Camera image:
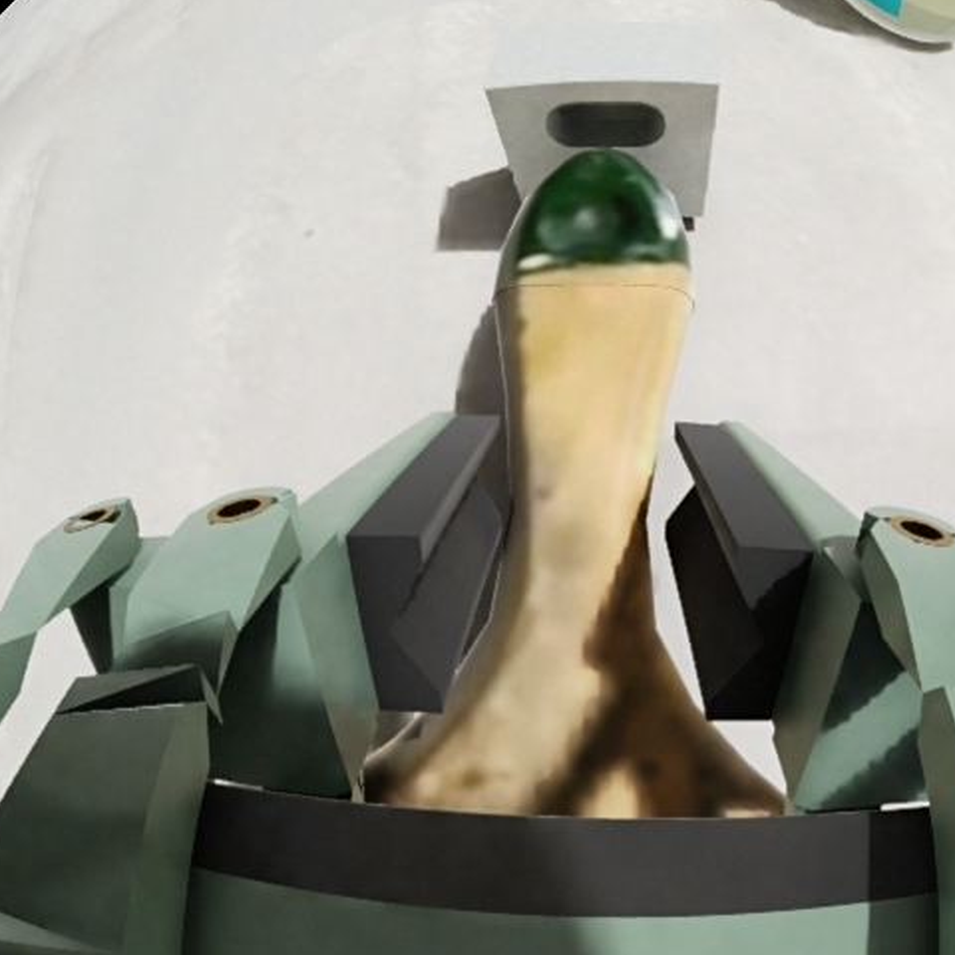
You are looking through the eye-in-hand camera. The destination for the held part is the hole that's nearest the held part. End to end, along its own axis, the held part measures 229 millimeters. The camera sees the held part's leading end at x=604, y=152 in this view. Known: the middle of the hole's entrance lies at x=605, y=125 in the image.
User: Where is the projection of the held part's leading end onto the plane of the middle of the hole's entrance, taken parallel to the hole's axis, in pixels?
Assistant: x=605, y=133
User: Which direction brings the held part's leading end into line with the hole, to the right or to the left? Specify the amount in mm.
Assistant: left, 0.2 mm
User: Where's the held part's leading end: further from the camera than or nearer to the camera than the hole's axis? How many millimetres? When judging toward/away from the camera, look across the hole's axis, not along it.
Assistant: further, 2.6 mm
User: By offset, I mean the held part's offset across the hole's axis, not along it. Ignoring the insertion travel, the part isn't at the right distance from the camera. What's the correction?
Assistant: Bring it closer to the camera.
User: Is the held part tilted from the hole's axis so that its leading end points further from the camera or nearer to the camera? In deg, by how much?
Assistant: further, 0.8°
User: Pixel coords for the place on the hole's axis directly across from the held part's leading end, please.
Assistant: x=603, y=144
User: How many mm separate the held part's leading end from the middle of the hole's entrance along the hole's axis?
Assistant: 6.6 mm
